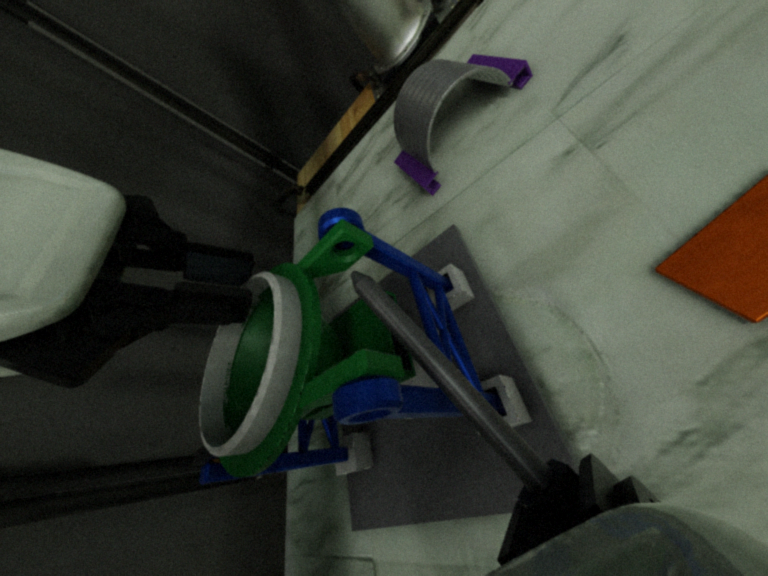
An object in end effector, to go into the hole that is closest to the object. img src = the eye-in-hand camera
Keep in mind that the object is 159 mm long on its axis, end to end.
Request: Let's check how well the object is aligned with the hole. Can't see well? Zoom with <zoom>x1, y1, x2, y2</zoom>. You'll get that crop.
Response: <zoom>290, 230, 390, 330</zoom>
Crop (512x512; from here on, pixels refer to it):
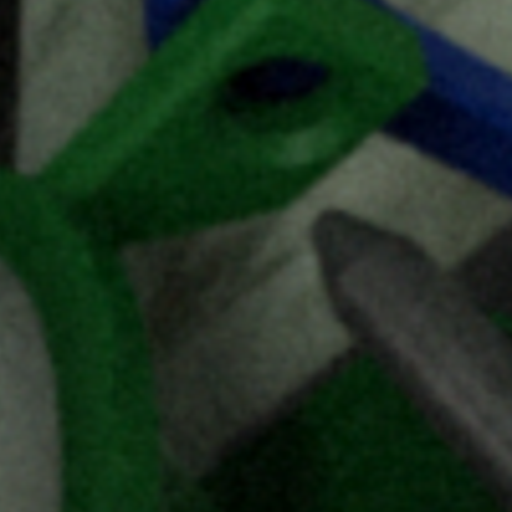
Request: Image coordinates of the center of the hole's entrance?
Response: [284, 112]
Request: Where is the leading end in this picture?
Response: [323, 220]
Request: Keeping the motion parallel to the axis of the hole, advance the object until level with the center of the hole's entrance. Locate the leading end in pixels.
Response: [309, 140]
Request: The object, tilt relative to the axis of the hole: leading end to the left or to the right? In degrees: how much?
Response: left, 28.3°
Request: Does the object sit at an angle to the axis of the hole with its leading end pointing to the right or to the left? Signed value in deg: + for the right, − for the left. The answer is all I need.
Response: -28.3
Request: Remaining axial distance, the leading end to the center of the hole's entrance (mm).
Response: 12.1 mm
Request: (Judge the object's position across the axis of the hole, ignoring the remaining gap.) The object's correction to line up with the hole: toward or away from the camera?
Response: Toward
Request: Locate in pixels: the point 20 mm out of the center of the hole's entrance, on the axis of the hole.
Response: [306, 252]
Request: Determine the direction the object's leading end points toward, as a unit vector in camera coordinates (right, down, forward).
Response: [-0.64, -0.68, 0.37]
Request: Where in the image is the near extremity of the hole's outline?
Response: [275, 60]
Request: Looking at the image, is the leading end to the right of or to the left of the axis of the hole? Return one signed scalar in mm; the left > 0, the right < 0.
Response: -2.4
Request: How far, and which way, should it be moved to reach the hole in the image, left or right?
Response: 2.4 mm left
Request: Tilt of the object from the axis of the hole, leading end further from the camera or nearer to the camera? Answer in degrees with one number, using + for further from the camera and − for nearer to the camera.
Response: -5.4
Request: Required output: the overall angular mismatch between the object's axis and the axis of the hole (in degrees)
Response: 28.8°
